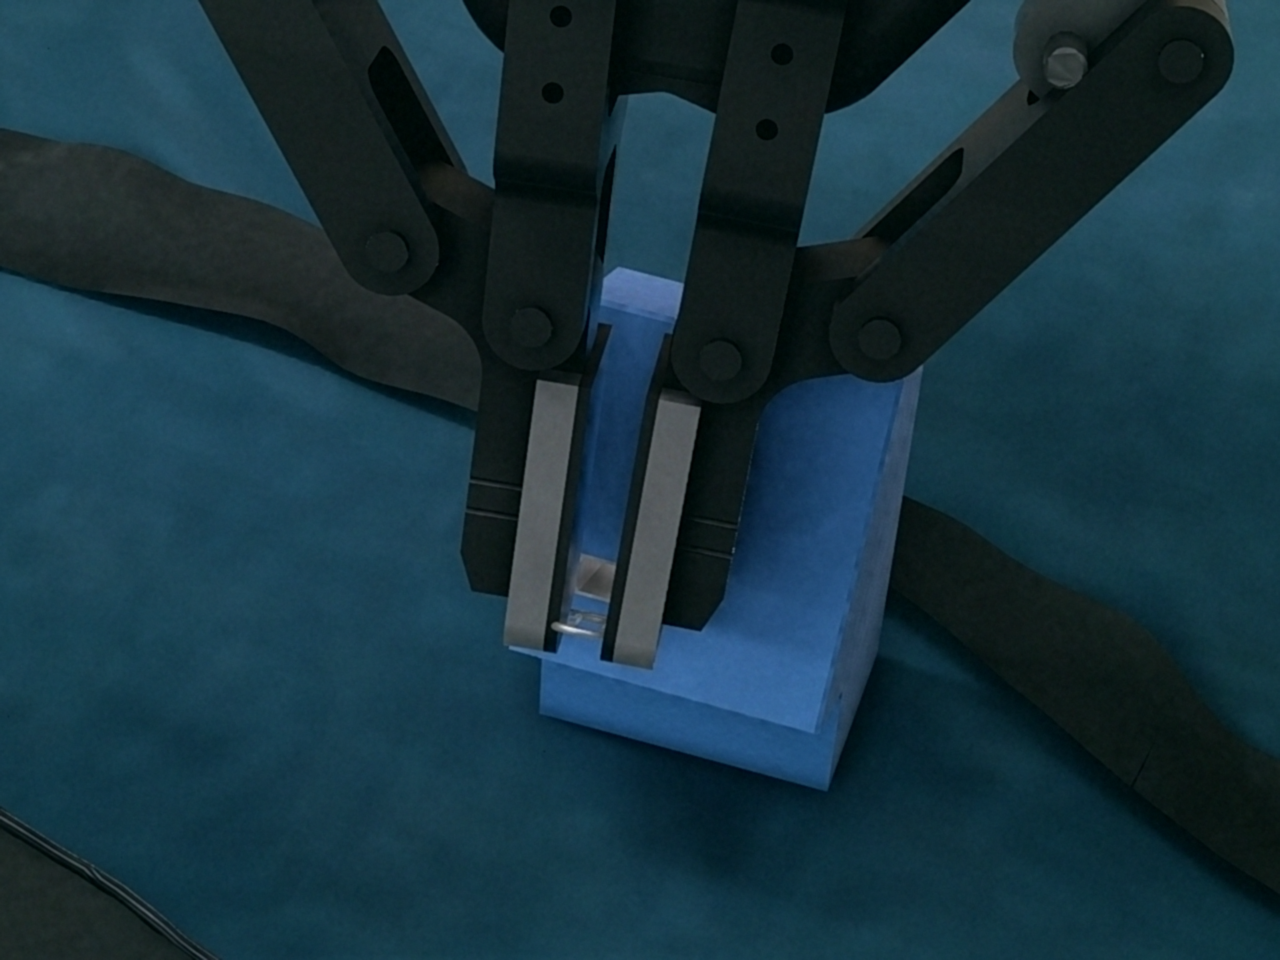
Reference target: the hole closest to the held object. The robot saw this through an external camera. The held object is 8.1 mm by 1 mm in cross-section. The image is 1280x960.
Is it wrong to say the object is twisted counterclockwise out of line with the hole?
No
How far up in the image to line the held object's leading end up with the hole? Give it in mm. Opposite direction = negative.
+2
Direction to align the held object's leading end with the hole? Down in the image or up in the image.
Up
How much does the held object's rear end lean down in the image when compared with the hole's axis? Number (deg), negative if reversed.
-12
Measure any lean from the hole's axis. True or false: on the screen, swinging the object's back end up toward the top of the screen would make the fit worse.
True
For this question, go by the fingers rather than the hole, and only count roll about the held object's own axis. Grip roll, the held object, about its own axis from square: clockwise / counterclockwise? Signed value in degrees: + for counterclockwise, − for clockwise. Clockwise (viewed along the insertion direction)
-1
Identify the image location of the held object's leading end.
[594, 616]
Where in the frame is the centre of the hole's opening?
[618, 584]
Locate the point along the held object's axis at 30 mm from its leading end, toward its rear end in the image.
[579, 631]
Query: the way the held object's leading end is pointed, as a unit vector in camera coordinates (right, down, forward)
[0.05, -0.02, 1.00]
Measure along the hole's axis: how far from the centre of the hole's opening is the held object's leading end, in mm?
11 mm
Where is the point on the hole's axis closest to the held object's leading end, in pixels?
[600, 605]
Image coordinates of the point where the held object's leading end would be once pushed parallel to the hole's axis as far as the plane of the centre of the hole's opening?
[612, 595]
